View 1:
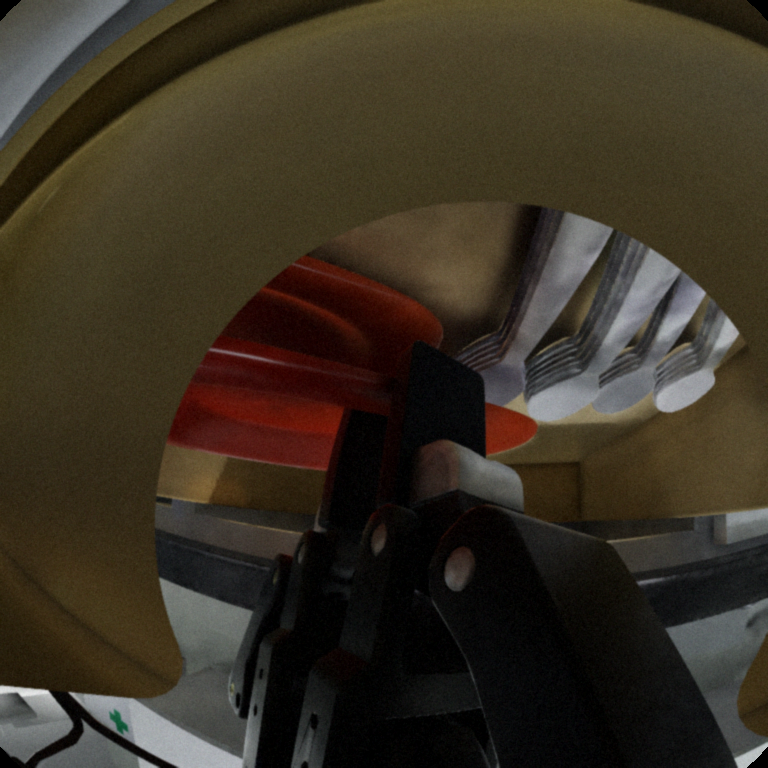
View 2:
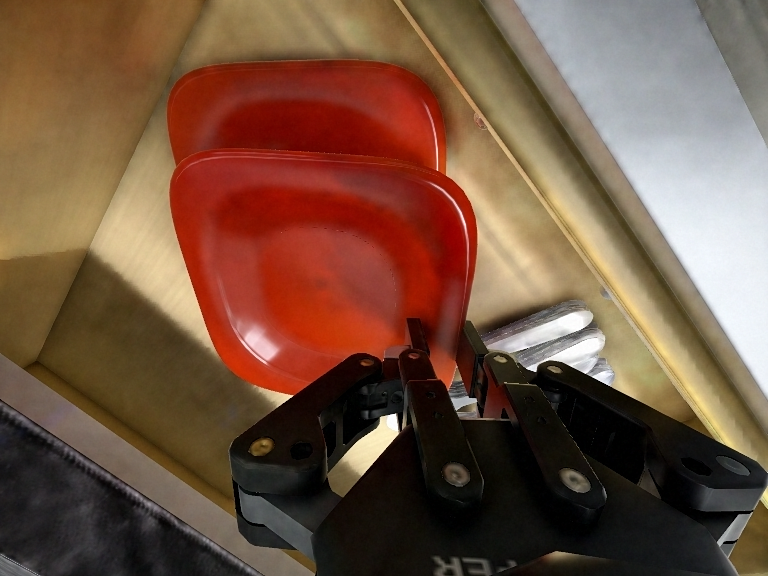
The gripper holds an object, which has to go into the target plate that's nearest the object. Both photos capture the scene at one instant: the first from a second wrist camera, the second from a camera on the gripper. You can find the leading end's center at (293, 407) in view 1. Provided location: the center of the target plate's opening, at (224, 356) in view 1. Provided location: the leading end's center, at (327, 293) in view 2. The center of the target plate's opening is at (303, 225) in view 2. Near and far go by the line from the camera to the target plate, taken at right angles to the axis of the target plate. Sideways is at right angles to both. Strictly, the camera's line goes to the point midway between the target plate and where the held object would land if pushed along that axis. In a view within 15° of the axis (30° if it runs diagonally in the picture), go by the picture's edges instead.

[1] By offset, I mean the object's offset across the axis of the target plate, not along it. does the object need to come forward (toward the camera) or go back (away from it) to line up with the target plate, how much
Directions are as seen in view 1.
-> back, 16.7 mm

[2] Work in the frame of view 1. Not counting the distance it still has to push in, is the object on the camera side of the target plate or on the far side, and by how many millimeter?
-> On the camera side, 16.7 mm.

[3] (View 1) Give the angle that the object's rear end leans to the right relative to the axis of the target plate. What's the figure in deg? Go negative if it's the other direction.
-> 1
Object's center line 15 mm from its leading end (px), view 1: (289, 443)
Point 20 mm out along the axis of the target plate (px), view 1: (215, 398)
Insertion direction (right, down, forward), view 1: [0.07, -0.94, 0.35]
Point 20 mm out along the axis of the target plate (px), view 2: (287, 237)
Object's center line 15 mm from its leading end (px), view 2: (317, 308)
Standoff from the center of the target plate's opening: 21.9 mm
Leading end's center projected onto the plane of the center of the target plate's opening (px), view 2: (340, 276)
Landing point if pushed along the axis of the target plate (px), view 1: (301, 357)

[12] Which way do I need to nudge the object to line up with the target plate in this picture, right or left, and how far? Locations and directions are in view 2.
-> Left, 36.6 mm

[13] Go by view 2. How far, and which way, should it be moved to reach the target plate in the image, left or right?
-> 36.6 mm left

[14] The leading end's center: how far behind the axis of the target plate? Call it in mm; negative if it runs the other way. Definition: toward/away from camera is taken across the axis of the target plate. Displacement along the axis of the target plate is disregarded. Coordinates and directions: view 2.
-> 7.5

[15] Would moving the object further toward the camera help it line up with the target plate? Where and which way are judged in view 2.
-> Yes
